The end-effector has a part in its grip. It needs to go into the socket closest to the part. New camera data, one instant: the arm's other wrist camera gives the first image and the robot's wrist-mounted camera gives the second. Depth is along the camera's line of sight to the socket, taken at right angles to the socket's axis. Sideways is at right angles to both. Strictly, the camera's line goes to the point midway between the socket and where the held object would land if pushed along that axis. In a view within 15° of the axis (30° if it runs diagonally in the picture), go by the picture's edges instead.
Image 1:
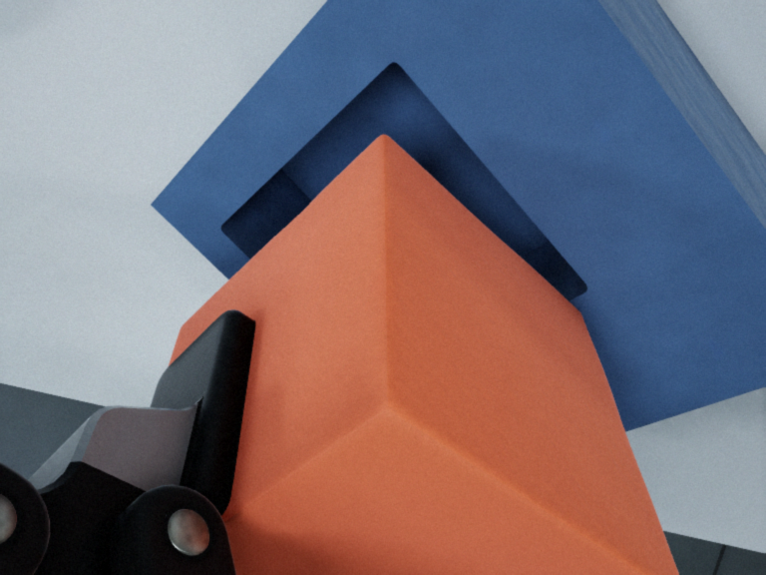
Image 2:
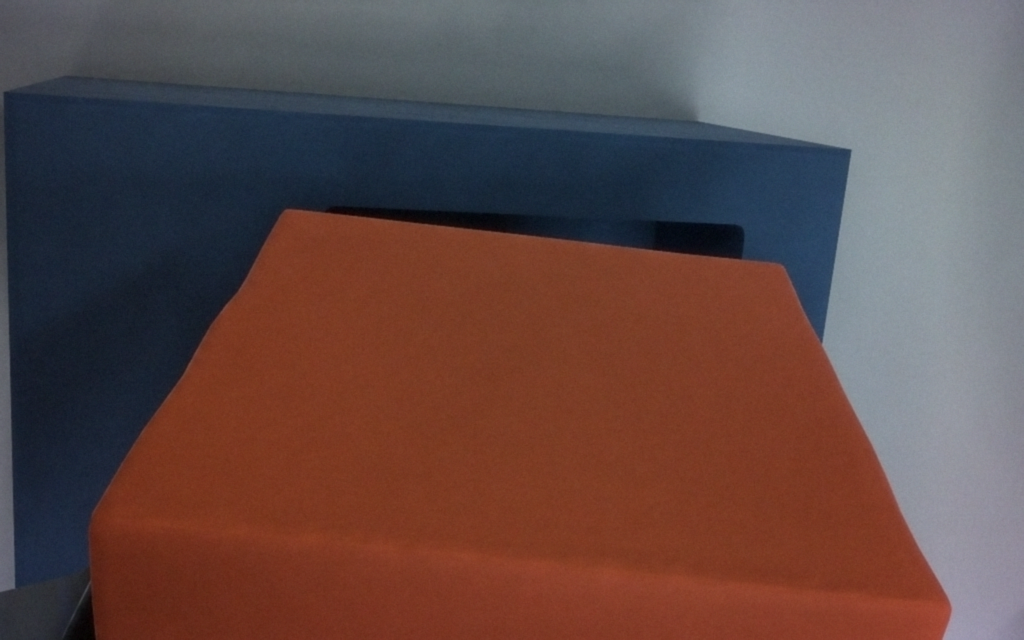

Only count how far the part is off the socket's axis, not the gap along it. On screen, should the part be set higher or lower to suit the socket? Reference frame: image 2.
lower
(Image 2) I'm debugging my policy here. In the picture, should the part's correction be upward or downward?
Downward
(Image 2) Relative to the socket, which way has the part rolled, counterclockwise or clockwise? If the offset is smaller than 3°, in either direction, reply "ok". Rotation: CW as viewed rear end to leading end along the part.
ok
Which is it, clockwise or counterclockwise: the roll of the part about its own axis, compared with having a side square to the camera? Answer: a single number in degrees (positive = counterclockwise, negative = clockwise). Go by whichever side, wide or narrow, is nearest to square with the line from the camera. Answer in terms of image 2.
-3
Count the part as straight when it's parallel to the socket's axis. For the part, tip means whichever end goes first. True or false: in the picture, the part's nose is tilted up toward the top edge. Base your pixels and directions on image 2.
True
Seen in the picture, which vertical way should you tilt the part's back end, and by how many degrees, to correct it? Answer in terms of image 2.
Up, 12°
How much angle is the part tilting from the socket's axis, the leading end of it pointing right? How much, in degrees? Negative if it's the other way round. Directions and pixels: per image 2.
16
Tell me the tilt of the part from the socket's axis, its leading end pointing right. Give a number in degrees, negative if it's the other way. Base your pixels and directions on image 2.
16
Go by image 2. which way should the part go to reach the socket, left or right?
right
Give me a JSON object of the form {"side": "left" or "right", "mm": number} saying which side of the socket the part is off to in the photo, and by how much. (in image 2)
{"side": "left", "mm": 6.3}
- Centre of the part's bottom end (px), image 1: [381, 318]
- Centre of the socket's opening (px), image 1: [389, 256]
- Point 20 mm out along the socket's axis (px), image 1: [357, 309]
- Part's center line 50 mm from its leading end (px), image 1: [385, 535]
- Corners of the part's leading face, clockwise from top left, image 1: [179, 325], [383, 128], [583, 312], [379, 447]
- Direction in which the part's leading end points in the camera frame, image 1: [-0.02, -0.62, 0.79]
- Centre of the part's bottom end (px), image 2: [507, 453]
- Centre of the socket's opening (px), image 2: [526, 434]
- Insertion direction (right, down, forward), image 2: [-0.25, -0.24, 0.94]
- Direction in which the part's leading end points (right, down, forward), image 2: [0.03, -0.45, 0.89]
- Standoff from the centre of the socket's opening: 14.0 mm
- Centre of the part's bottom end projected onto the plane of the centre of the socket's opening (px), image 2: [483, 418]
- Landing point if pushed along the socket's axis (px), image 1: [401, 281]
